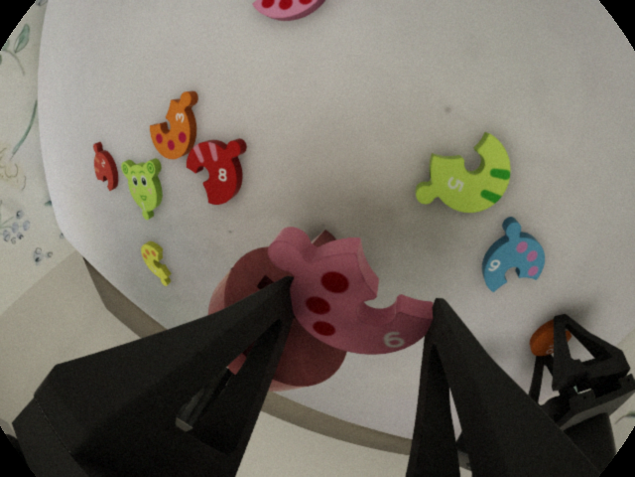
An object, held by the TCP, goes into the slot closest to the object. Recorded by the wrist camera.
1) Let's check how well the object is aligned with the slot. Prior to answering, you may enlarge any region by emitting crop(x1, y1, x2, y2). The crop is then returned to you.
crop(170, 187, 460, 477)
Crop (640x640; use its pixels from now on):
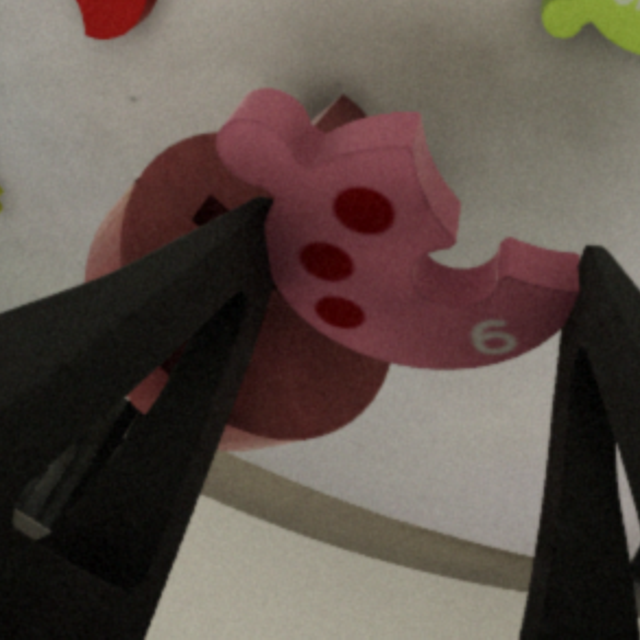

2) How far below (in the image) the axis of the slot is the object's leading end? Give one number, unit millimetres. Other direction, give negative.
10.8

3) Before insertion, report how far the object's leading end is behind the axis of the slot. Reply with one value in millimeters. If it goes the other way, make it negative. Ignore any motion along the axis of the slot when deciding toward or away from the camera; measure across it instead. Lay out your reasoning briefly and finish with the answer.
Leading end at (322, 312), slot at (278, 273)
Gap along the axis ≈ 16.5 mm
Pushed straight in, it lands at (270, 336)
Its miss has a component of 38.5 px toward the viewer
Scale that way ≈ 3.61 px/mm
Offset = 38.5 / 3.61 = 10.7 mm
So: -10.7

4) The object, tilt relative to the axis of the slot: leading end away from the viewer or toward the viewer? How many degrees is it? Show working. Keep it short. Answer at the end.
If it were straight, the object would be seen about 45° from end-on
It's seen about 44° from end-on
Its rear end leans 45 - 44 = 1° toward the viewer, so its leading end points away from the viewer
So: 1° away
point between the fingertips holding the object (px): (425, 252)
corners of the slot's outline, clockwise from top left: (210, 193), (356, 316), (346, 346), (191, 220)
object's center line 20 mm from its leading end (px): (402, 272)
